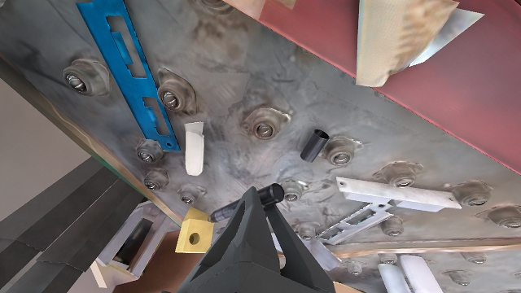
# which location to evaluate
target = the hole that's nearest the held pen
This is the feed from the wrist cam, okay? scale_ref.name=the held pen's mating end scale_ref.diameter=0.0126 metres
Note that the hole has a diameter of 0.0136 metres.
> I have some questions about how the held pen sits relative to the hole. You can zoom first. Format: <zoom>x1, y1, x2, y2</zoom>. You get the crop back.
<zoom>150, 160, 250, 260</zoom>
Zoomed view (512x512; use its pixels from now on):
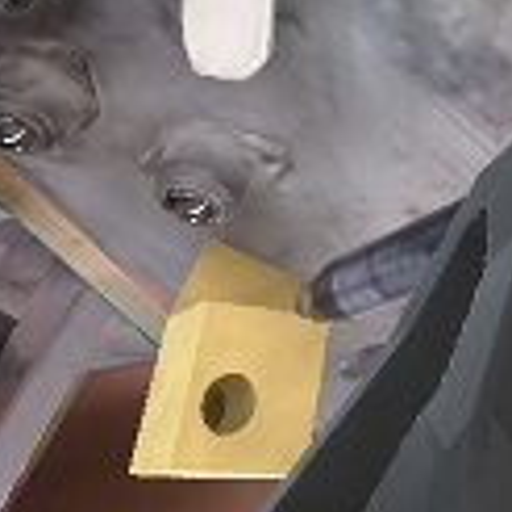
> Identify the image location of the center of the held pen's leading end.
(298, 309)
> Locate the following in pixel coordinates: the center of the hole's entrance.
(229, 403)
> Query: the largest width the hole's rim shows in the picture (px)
64
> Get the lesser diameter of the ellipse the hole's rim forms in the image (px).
53
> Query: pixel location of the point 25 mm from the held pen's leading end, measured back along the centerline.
(337, 293)
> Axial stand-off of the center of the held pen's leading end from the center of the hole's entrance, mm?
Hard to tell at this size: about 11 to 38 mm. A closer look would help.
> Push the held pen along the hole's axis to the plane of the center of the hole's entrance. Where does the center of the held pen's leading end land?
(275, 318)
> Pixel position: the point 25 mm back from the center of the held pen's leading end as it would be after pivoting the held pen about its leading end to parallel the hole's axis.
(338, 293)
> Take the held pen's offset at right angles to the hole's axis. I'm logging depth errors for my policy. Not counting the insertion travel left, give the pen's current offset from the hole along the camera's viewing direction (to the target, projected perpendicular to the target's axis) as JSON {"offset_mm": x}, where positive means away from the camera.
{"offset_mm": 14.6}
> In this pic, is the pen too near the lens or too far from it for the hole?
Too far
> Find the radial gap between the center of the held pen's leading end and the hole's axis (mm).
21.9
